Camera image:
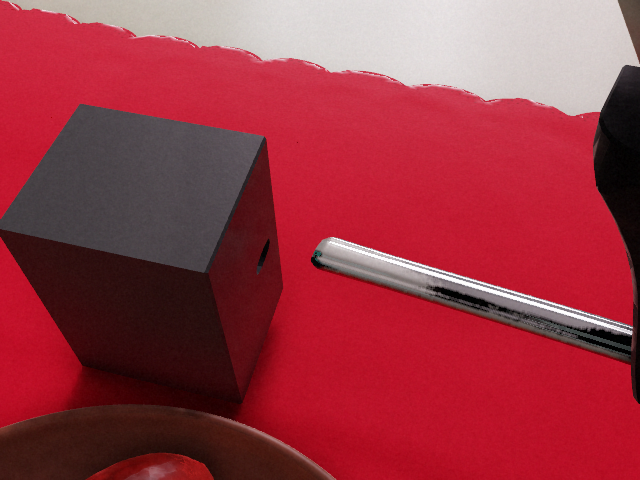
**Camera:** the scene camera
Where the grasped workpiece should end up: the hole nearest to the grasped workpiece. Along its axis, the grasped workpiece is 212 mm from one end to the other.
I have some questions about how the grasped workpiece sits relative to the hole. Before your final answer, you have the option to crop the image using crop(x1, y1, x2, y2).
crop(210, 90, 490, 370)
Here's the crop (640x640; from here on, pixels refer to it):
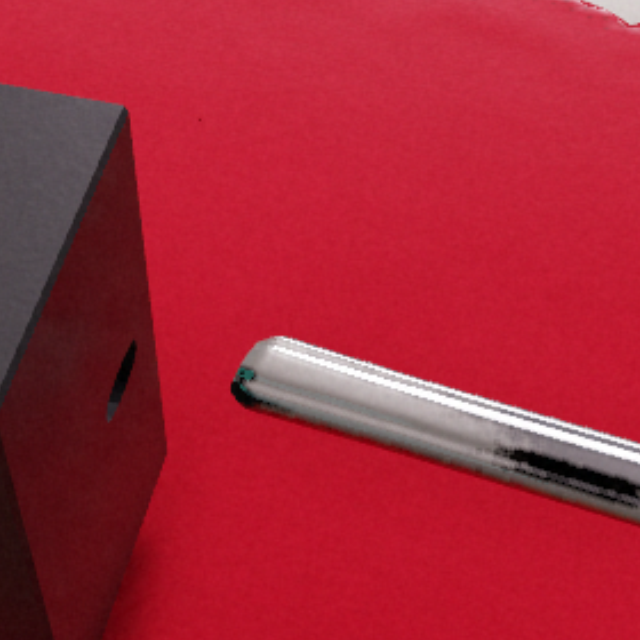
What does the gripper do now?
Tilt the grasped workpiece's back end 6 degrees toward the top of the picture and 15 degrees away from the viewer, pivoting on its leading end. Move the grasped workpiece 5 mm toward the bottom of the picture and 4 mm away from the viewer. Then push it straight in.
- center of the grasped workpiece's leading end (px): (246, 366)
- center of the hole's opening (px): (121, 380)
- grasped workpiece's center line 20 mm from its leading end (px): (403, 415)
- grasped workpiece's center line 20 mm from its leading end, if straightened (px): (416, 401)
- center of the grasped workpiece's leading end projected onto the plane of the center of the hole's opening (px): (121, 341)
